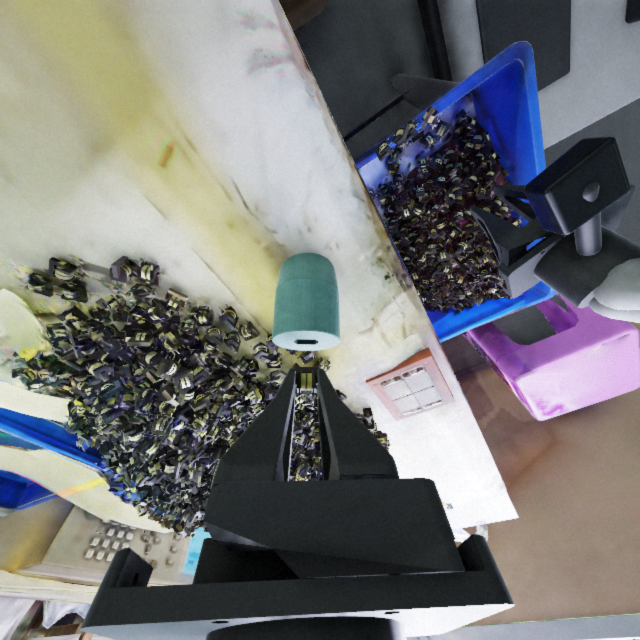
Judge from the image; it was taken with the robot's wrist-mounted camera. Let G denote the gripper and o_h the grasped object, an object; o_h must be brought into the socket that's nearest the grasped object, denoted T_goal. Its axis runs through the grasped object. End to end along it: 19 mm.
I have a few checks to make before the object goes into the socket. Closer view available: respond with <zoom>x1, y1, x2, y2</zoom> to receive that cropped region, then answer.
<zoom>240, 320, 350, 430</zoom>
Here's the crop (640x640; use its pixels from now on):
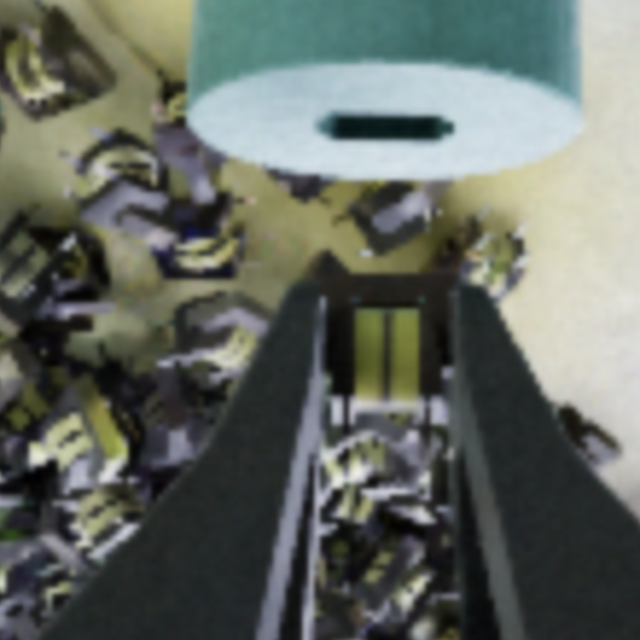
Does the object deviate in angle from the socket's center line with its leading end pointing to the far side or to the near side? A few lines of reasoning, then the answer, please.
If it were straight, the object would be seen about 78° from end-on
It's seen about 70° from end-on
Its back end leans 78 - 70 = 8° to the near side, so its leading end points to the far side
Answer: Far side
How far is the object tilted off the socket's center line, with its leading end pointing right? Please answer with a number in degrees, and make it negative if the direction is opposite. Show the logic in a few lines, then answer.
Leading end at (388, 278)
10 mm back along its center line: (386, 369)
If it were straight, that would be at (386, 372)
The difference has a component of 0.6 px right
At about 9.5 px/mm, that's 0.6 / 9.5 = 0.1 mm
Its back end leans asin(0.1 / 10) = 1° that way, so its leading end points left
Answer: -1
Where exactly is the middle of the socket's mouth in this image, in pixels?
(384, 128)
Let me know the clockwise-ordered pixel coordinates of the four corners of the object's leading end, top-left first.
(317, 272), (458, 273), (457, 284), (318, 283)
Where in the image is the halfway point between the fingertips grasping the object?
(387, 319)
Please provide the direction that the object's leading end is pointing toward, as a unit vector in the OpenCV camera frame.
[-0.01, -0.86, 0.50]
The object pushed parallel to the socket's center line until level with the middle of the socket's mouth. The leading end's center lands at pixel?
(391, 123)
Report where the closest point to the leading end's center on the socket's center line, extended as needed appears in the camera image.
(381, 281)
